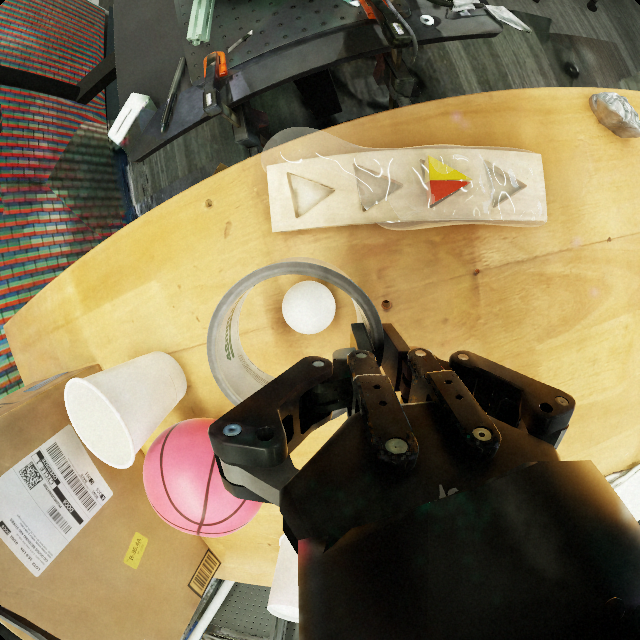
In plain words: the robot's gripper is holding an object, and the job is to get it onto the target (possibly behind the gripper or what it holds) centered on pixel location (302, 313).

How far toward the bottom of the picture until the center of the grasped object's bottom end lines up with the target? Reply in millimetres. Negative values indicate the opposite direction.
-4.6
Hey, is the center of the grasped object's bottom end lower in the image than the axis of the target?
Yes
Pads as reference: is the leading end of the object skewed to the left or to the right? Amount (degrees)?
0°
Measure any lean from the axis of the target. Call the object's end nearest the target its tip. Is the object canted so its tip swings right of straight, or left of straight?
Left
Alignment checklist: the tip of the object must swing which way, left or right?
right
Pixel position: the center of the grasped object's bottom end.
(296, 325)
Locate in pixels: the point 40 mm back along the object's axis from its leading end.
(292, 345)
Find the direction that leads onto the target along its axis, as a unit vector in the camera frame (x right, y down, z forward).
[0.19, -0.26, 0.95]
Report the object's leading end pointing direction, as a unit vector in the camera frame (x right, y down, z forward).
[-0.02, -0.24, 0.97]
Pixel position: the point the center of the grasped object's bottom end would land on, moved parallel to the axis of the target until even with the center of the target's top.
(301, 320)
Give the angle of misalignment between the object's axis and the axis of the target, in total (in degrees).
12°
